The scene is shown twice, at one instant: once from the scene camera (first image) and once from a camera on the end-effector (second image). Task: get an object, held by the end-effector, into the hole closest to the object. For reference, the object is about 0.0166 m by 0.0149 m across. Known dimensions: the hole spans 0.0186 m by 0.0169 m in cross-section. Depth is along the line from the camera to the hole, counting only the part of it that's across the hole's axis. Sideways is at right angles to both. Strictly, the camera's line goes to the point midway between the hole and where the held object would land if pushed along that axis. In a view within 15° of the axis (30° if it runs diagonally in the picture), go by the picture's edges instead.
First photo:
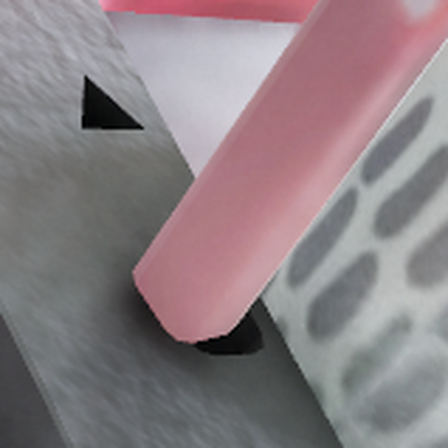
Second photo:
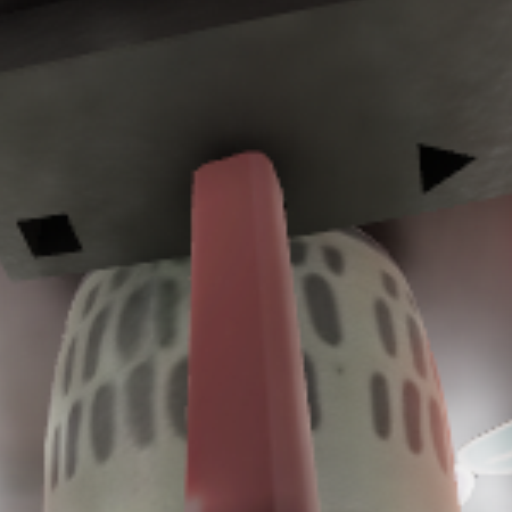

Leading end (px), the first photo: [184, 298]
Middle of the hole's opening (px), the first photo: [210, 309]
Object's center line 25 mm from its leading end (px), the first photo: [253, 202]
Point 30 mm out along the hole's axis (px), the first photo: [310, 195]
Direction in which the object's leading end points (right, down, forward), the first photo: [-0.40, 0.61, 0.68]
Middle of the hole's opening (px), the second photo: [240, 204]
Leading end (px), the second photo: [237, 186]
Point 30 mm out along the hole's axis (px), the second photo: [247, 312]
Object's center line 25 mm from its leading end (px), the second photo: [241, 266]
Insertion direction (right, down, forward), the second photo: [-0.01, -0.55, 0.84]
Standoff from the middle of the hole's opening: 2 mm
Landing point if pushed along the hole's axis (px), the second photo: [237, 179]
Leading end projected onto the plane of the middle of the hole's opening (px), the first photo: [176, 307]
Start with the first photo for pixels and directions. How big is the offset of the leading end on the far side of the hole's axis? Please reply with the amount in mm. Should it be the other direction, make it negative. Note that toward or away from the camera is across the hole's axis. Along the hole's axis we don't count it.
-6
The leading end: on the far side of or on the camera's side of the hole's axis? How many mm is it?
6 mm to the camera's side
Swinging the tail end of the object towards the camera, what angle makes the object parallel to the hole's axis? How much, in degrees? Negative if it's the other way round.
-4.9
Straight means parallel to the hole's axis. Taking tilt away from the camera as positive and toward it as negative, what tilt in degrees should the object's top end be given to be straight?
+4.9°
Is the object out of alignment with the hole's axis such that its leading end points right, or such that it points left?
Right
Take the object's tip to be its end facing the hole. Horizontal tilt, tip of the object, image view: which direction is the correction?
Left
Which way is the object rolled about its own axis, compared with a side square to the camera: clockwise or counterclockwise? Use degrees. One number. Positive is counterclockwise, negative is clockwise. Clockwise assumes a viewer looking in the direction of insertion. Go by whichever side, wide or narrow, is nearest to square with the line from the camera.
-30.1
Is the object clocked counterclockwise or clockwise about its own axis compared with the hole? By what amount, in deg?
6.1° counterclockwise
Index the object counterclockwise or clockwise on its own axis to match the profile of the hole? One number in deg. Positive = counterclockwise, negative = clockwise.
-6.1
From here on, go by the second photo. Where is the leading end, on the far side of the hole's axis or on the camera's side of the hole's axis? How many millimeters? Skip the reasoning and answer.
7 mm to the camera's side
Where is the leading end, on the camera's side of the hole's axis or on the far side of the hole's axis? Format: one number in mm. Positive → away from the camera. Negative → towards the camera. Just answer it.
-7
